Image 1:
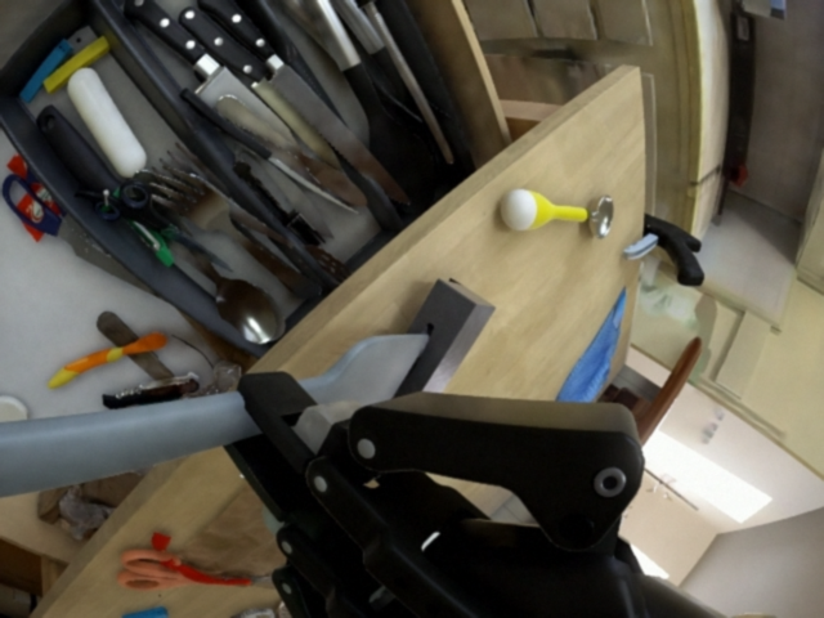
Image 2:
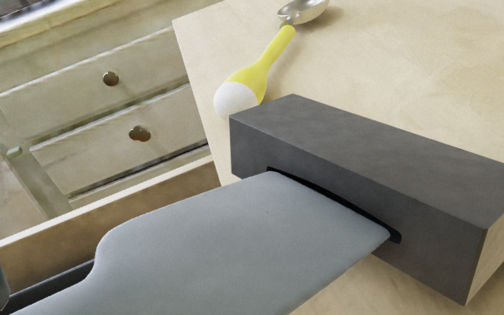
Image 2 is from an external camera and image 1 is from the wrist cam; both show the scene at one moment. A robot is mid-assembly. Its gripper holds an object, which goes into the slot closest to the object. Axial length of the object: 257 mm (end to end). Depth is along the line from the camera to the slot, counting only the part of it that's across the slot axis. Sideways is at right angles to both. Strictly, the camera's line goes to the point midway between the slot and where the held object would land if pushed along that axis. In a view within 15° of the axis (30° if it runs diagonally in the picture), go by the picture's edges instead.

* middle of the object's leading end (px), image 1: (407, 371)
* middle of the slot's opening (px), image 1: (407, 366)
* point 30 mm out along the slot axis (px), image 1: (378, 371)
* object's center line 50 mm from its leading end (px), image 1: (358, 386)
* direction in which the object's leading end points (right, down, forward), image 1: [0.45, 0.02, 0.89]
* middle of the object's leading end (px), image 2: (326, 197)
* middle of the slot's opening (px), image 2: (325, 199)
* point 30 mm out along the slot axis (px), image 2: (264, 236)
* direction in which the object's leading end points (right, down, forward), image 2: [0.75, -0.28, 0.61]
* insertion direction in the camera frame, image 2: [0.74, -0.32, 0.58]
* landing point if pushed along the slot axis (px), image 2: (329, 195)
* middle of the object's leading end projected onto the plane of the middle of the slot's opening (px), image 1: (408, 371)
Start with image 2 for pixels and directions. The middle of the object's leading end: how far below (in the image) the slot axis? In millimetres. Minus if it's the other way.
-0.6
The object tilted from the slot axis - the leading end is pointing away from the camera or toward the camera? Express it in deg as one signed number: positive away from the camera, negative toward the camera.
2
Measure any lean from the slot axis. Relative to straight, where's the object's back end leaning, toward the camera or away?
It's leaning toward the camera.
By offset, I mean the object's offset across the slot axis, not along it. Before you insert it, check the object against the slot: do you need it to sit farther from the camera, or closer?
Farther
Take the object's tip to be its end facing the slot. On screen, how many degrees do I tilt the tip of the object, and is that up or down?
2°, up
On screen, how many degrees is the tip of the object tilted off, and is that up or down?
2°, down
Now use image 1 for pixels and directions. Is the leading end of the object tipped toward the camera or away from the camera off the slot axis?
away
